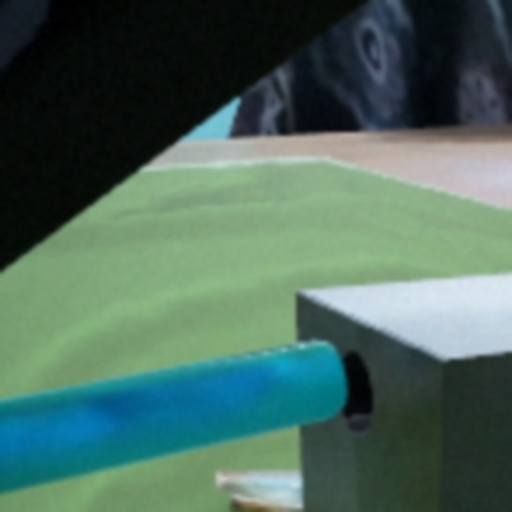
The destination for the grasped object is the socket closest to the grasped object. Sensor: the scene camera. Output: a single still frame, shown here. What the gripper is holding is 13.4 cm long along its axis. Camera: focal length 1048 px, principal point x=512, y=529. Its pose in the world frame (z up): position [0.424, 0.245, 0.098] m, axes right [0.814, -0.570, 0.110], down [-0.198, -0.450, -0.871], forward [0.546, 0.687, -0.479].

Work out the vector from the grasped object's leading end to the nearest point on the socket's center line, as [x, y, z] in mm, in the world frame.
[0.0, 0.7, -2.5]
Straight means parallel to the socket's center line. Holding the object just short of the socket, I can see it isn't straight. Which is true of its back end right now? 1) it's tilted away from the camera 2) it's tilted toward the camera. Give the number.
1
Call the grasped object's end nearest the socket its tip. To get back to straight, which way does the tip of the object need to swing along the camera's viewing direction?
Away from the camera
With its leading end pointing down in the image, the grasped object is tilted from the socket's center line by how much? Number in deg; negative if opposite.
-4
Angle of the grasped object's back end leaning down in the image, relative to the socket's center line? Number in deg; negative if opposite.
4
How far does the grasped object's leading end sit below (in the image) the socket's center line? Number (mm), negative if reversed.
-2
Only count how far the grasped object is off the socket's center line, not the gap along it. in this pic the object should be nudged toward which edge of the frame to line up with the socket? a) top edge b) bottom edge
b
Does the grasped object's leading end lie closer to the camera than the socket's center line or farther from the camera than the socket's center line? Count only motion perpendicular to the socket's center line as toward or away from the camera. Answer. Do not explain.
Closer
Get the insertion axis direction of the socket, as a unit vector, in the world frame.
[1.00, 0.00, 0.00]
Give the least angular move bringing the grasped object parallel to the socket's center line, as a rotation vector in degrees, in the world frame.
[0, 5, 1]
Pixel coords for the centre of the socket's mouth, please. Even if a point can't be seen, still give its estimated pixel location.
x=355, y=394
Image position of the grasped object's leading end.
x=334, y=377
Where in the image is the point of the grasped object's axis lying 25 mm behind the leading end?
x=69, y=433
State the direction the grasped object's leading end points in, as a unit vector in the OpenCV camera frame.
[0.83, -0.27, 0.48]
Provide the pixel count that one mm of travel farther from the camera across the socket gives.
4.4
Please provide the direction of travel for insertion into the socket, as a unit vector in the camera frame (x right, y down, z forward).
[0.81, -0.20, 0.55]
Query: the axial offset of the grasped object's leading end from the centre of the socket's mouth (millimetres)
3 mm
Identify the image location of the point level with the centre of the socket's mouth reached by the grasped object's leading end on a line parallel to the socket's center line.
x=359, y=373
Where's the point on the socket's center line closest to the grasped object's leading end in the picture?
x=330, y=397
